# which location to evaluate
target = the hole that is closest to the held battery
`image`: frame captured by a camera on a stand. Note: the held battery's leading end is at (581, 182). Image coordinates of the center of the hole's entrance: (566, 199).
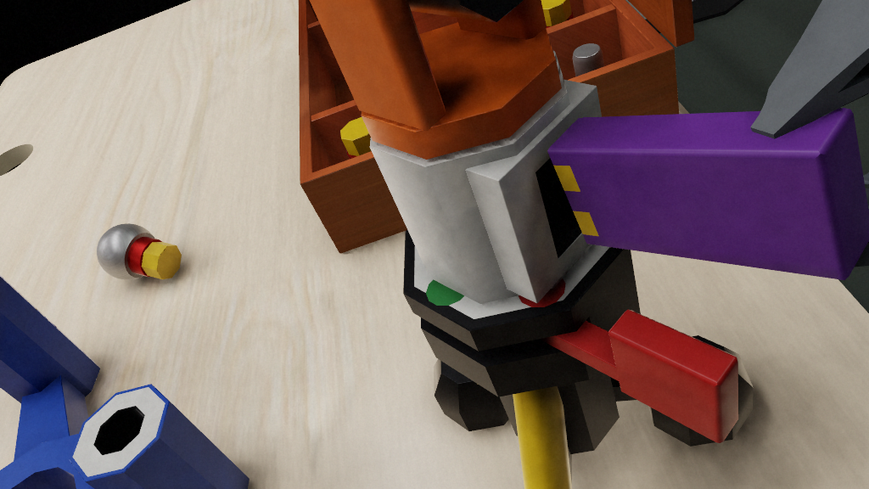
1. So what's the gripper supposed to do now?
Tilt the held battery's back end 11° down in the image and 8° farther from the camera, pivoting on its leading end. Shift the held battery 4.2 mm down in the image and 4.5 mm farther from the camera. Then push it straight in.
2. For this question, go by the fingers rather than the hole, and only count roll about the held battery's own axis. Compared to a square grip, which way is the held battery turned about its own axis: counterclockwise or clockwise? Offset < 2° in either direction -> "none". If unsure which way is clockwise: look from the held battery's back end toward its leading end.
none
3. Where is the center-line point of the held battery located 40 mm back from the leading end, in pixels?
(787, 194)
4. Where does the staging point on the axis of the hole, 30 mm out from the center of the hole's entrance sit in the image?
(699, 244)
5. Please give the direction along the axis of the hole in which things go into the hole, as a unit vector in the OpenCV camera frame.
[-0.68, -0.32, 0.66]
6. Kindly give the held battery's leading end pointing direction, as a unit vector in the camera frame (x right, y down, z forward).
[-0.63, -0.12, 0.76]
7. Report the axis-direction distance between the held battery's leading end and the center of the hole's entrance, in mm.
4.8 mm
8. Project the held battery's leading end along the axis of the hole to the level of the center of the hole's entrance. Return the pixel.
(561, 176)
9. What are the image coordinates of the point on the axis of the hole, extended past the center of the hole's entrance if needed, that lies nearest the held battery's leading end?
(585, 205)
